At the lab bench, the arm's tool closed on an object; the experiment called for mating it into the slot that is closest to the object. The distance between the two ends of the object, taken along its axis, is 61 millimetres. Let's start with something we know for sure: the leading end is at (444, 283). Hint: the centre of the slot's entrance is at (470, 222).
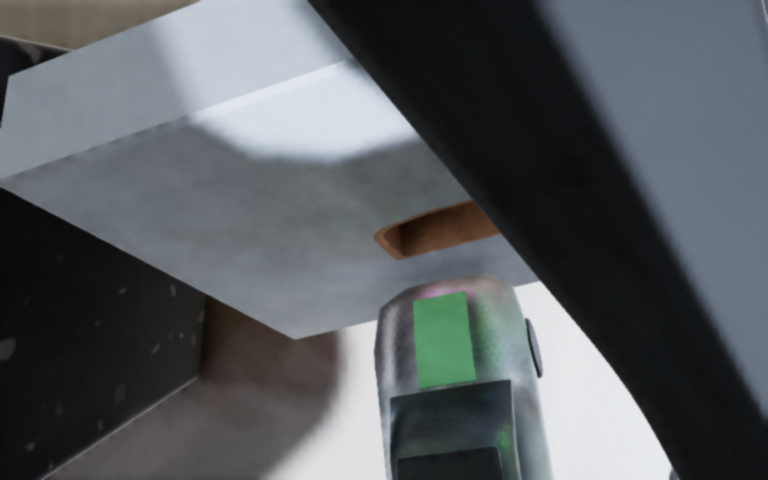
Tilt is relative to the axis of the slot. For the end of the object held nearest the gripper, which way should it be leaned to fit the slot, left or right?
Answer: right
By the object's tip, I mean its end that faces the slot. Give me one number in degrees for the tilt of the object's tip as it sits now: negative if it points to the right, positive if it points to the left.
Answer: -3.2°
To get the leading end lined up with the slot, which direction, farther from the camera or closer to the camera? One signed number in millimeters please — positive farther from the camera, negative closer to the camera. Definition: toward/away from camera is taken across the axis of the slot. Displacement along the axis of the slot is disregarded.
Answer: -11
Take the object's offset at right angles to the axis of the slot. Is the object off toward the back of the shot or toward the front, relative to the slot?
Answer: Toward the back
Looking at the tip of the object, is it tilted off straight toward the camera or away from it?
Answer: Away
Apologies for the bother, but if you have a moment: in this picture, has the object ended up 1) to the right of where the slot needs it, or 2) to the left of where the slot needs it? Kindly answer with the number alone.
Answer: 2
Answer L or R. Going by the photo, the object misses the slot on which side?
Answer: L
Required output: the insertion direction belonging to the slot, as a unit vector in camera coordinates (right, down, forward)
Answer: [-0.14, -0.89, 0.43]
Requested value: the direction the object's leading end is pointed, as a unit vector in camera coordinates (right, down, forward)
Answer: [-0.08, -0.89, 0.45]
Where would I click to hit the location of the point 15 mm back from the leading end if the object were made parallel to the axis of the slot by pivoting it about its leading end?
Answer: (462, 374)
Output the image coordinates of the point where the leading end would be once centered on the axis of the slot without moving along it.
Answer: (476, 251)
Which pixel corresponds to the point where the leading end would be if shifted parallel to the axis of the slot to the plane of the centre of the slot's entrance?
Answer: (439, 257)
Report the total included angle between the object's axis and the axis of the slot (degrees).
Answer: 3.9
